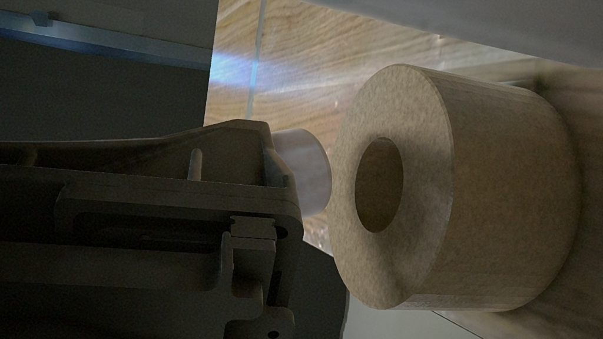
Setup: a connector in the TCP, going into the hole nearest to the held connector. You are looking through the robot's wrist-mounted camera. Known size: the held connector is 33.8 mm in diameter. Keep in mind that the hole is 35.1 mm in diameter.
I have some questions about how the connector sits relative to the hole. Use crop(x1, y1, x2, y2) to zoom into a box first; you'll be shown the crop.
crop(260, 110, 460, 310)
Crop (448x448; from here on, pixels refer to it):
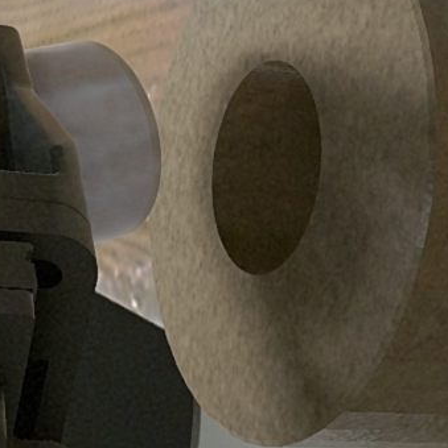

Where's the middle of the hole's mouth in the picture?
(262, 167)

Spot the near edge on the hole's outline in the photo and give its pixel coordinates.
(320, 174)

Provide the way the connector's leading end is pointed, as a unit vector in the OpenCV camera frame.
[0.81, -0.18, 0.56]

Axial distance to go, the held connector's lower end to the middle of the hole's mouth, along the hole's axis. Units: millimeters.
22 mm

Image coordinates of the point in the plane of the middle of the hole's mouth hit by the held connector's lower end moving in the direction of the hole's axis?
(218, 151)

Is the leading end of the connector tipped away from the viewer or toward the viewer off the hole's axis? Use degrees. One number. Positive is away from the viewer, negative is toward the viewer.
13.9

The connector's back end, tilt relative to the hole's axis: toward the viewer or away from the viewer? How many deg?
13.9 degrees toward

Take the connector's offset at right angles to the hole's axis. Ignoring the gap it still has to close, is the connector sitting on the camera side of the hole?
No

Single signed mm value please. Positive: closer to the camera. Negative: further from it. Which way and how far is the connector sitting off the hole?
-16

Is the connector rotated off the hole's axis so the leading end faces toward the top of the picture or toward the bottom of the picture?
up

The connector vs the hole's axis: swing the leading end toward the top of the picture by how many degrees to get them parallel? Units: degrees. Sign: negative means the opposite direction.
-15.9
